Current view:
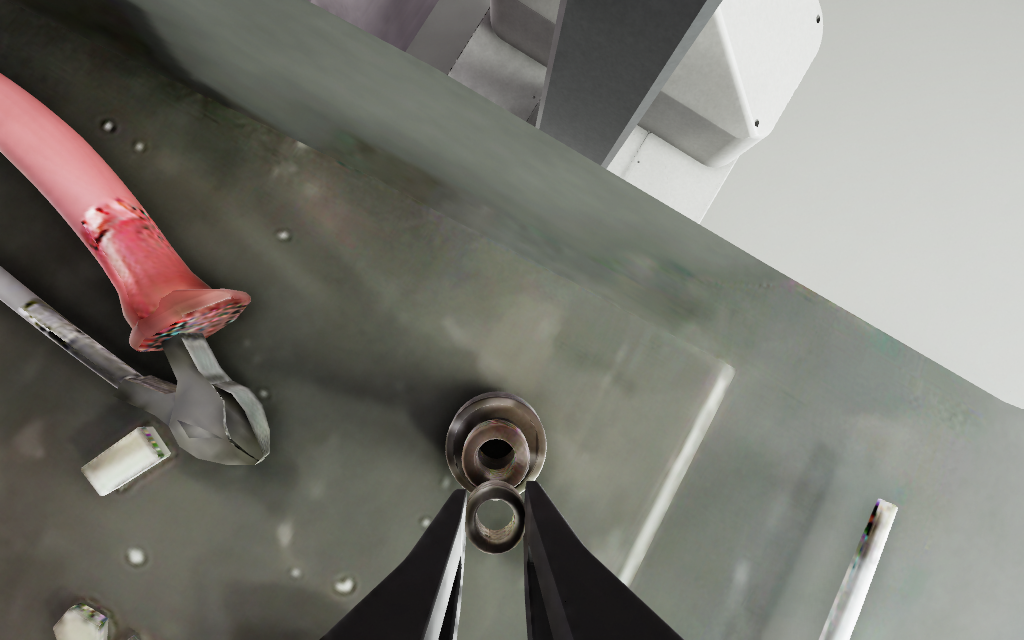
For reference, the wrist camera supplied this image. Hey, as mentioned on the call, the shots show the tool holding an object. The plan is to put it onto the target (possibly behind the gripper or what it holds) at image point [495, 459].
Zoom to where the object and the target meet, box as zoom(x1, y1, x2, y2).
zoom(380, 380, 640, 640)
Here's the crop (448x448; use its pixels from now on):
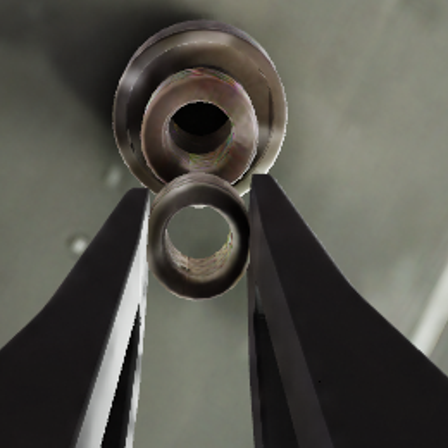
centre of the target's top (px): (199, 136)
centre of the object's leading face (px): (198, 224)
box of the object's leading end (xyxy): [147, 171, 249, 279]
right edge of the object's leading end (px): (249, 223)
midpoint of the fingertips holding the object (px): (199, 213)
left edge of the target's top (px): (139, 137)
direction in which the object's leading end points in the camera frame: [-0.04, 0.16, 0.99]
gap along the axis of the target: 2.5 mm
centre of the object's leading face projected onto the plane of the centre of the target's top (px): (198, 218)
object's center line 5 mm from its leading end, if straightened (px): (198, 239)
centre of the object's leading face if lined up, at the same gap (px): (199, 141)
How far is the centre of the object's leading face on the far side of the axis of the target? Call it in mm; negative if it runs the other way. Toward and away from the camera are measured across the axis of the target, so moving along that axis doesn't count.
+12.9
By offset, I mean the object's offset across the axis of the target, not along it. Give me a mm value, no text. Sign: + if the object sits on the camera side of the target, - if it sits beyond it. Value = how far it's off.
-12.9
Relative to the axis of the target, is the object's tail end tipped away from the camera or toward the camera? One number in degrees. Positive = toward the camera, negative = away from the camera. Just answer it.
+8
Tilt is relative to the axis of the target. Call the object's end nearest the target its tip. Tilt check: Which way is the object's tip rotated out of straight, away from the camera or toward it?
The tip is rotated 8° away from the camera.
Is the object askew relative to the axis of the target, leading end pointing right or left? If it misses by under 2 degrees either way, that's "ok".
ok
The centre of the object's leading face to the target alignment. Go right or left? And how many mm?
right, 0.2 mm
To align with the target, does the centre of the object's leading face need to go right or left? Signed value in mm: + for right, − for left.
+0.2
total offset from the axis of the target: 12.9 mm
